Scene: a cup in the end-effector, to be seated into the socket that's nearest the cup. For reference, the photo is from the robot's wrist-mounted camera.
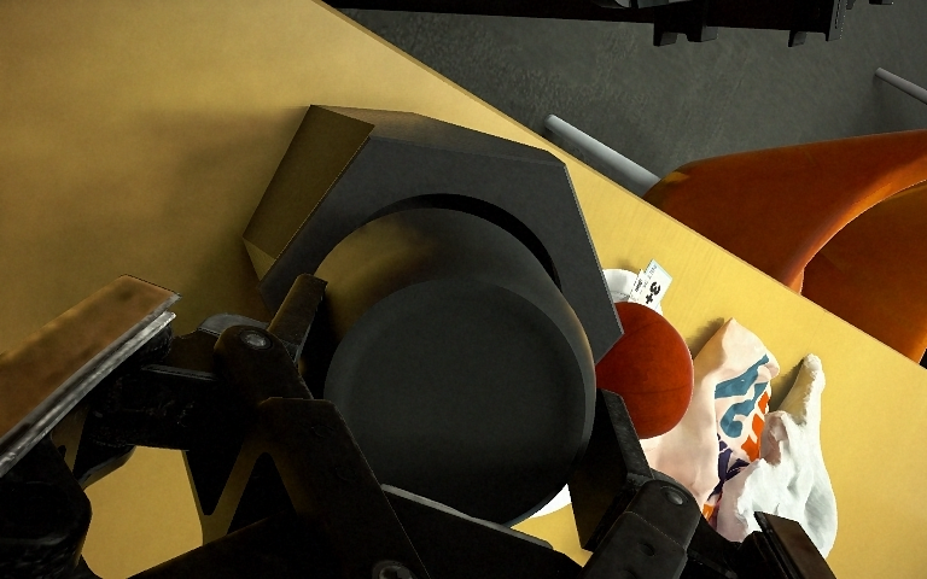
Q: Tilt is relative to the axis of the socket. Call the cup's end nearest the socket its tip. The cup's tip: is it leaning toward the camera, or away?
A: away
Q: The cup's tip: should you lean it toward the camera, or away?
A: toward
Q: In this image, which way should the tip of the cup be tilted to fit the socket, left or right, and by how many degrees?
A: Right, 3 degrees
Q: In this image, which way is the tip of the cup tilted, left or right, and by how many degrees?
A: Left, 3 degrees
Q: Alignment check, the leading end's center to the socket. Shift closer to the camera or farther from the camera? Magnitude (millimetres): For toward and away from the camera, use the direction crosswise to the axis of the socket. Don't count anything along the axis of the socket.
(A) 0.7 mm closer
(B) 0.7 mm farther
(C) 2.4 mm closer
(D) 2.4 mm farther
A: B
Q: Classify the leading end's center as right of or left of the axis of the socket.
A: Left
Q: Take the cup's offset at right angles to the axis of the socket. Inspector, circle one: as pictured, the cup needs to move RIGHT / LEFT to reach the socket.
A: Right
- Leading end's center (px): [434, 341]
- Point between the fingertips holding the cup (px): [449, 352]
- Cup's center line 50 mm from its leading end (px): [447, 382]
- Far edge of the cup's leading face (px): [444, 470]
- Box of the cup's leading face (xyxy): [298, 209, 564, 468]
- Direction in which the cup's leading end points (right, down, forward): [-0.10, -0.12, 0.99]
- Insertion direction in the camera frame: [-0.05, -0.30, 0.95]
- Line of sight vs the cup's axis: 12°
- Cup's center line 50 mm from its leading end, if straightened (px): [437, 419]
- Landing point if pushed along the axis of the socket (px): [432, 310]
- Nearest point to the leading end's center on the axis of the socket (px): [447, 342]
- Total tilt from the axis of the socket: 11°
